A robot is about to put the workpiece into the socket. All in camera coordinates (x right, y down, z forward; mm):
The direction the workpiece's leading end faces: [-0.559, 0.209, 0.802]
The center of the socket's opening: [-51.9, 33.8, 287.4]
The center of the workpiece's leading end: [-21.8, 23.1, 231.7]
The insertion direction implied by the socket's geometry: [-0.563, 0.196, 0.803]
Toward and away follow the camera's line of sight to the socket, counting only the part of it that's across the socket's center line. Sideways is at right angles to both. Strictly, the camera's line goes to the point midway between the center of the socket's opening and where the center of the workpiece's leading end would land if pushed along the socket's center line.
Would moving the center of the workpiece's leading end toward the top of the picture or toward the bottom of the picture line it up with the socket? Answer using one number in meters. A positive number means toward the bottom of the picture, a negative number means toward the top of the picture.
-0.0007
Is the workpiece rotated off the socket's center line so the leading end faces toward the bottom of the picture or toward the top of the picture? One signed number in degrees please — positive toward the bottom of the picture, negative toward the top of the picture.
1
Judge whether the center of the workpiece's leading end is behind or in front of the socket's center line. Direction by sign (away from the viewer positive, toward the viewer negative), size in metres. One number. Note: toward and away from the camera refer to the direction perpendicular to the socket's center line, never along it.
-0.0074
